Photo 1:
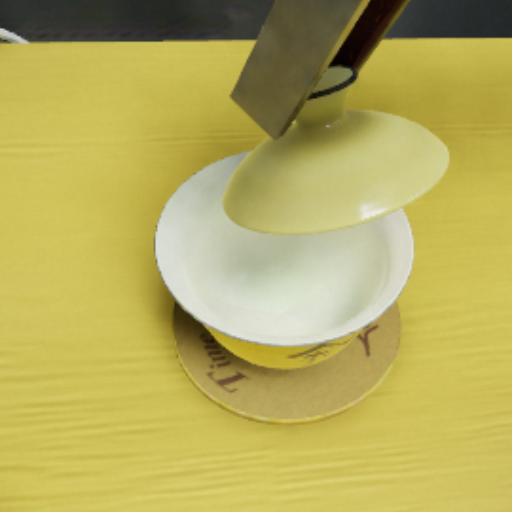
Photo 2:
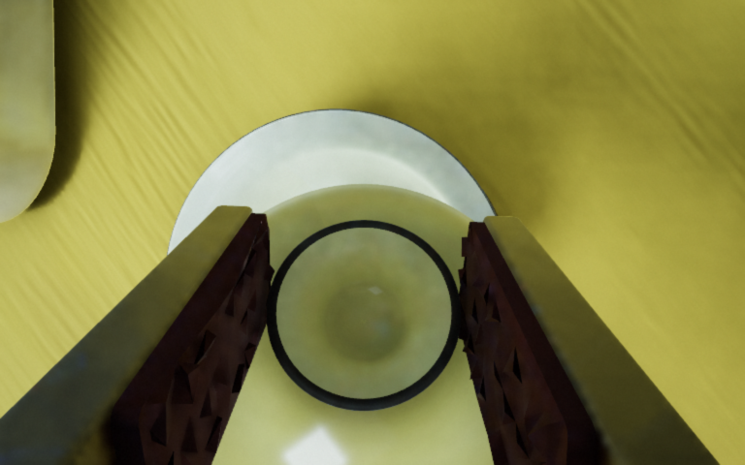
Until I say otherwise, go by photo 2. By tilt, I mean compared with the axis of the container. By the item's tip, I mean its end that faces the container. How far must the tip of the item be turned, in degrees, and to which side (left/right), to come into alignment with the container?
8 degrees, right
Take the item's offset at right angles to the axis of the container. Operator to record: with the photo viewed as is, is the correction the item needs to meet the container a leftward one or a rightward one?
Leftward
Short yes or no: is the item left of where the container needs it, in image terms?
No
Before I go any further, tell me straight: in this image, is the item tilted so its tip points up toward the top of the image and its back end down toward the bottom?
No
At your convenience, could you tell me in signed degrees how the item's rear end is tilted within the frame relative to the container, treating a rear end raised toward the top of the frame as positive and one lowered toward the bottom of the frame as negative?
+24°
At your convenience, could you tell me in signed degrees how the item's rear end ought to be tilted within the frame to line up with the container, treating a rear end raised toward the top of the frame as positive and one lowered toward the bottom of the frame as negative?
-24°
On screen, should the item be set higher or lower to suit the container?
higher
